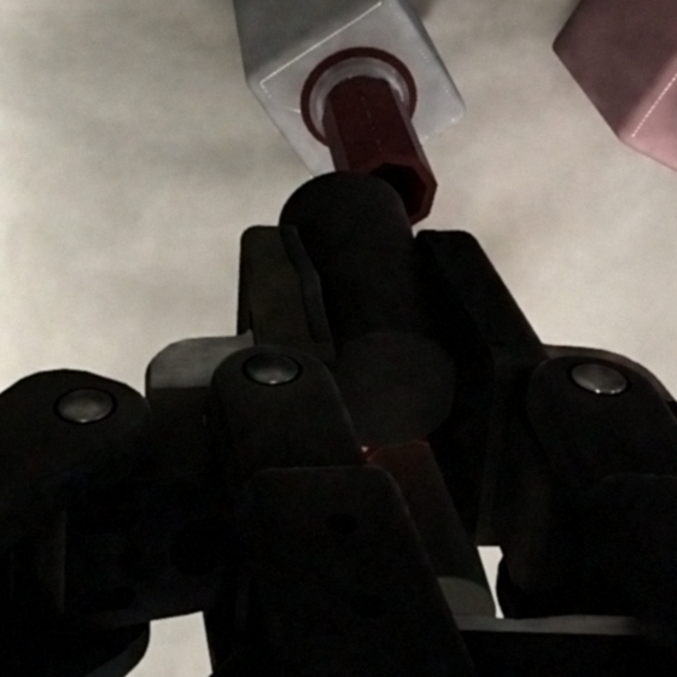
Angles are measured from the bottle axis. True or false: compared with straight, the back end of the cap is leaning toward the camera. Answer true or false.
false
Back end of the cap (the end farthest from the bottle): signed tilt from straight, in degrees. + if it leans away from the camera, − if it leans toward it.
4°
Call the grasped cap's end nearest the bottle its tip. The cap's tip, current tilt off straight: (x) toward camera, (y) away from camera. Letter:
x
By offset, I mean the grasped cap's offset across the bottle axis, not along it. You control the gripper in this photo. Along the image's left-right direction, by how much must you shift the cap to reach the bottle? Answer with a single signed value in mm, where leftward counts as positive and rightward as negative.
-7.4 mm
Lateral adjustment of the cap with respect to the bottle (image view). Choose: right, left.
Right
